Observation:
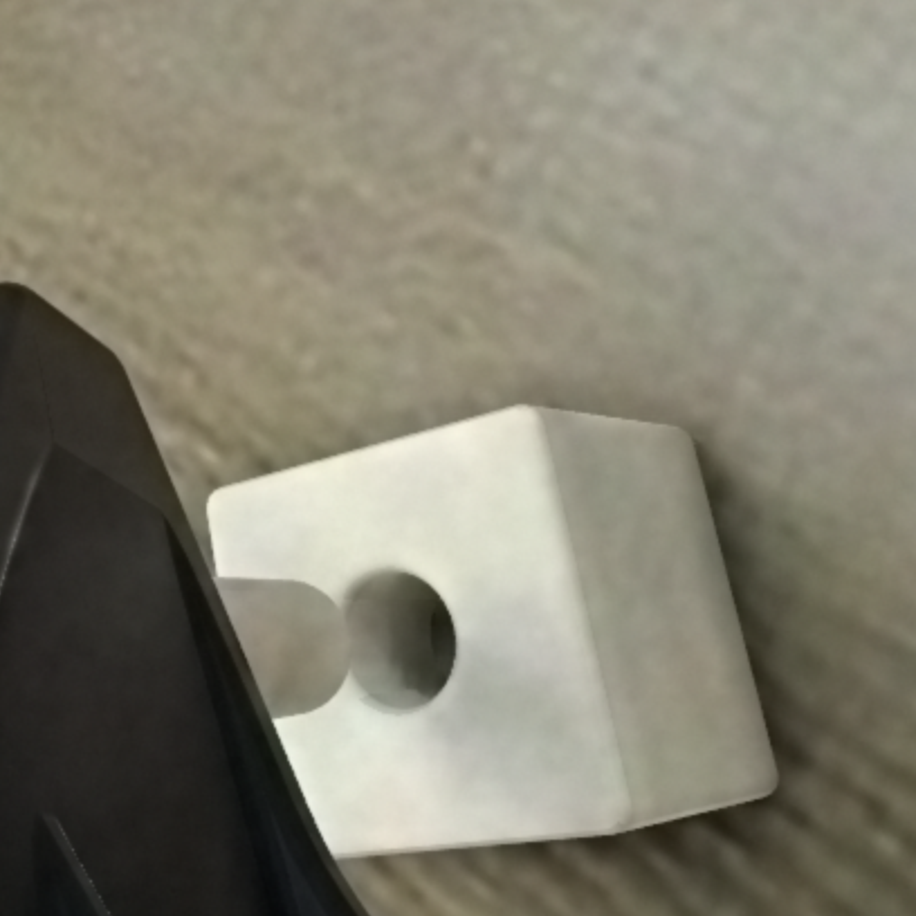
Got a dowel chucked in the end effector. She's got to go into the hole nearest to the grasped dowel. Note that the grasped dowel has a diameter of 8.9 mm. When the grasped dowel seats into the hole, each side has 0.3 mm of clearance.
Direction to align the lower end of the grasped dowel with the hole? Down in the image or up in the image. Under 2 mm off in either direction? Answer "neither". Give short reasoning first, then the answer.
Leading end at [289, 646], hole at [389, 640]
Gap along the axis ≈ 12.3 mm
Pushed straight in, it lands at [386, 641]
Its miss has a component of 0.9 px down in the image
Scale that way ≈ 14.2 px/mm
Offset = 0.9 / 14.2 = 0.1 mm
Answer: neither
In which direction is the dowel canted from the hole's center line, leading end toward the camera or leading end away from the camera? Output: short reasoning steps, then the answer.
Leading end at [289, 646]
10 mm back along its center line: [241, 650]
If it were straight, that would be at [200, 651]
The difference has a component of 36.9 px toward the camera
At about 12.66 px/mm, that's 36.9 / 12.66 = 2.9 mm
Its tail end leans asin(2.9 / 10) = 17° that way, so its leading end points away from the camera
Answer: away
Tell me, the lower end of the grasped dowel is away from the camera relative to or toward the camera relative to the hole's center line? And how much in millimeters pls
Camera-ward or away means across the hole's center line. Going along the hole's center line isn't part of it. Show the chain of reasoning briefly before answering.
Leading end at [289, 646], hole at [389, 640]
Gap along the axis ≈ 12.3 mm
Pushed straight in, it lands at [386, 641]
Its miss has a component of 3.4 px away from the camera
Scale that way ≈ 11.8 px/mm
Offset = 3.4 / 11.8 = 0.3 mm
Answer: 0.3 mm away
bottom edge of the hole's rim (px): [396, 714]
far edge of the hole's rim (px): [330, 643]
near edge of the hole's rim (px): [452, 637]
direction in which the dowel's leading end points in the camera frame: [0.40, 0.21, 0.89]
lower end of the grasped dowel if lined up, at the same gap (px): [293, 645]
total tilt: 17 degrees
